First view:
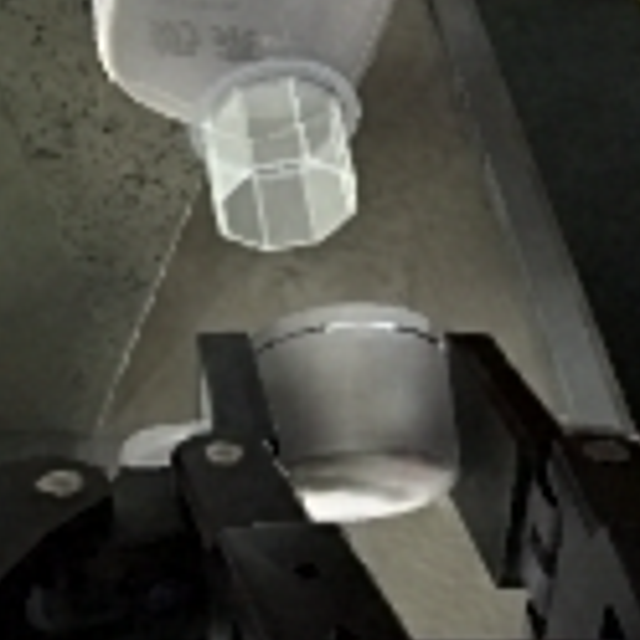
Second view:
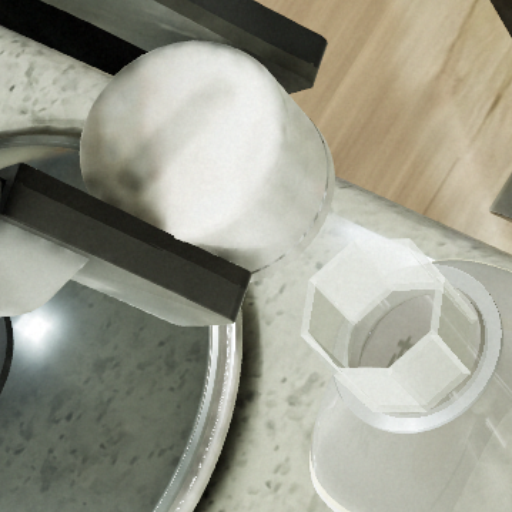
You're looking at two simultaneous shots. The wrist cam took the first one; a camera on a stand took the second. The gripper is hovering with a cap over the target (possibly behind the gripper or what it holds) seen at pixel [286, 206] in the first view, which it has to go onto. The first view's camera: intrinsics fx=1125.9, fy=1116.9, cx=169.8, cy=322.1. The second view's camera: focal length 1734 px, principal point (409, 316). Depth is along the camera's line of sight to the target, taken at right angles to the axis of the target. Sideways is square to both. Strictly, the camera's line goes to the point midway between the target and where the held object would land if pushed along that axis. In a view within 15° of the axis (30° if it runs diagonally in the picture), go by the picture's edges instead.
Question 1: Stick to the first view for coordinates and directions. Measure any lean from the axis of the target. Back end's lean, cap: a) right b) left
b
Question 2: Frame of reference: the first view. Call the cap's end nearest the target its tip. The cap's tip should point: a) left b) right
a
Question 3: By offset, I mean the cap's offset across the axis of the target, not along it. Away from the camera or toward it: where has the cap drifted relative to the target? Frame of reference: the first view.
Toward it
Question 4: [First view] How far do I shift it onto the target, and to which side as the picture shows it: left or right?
4 mm to the left
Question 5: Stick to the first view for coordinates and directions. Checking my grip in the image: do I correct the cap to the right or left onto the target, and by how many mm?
Left, 4 mm
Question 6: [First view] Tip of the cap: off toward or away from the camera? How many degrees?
Toward, 7°
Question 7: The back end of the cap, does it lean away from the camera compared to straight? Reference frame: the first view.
Yes
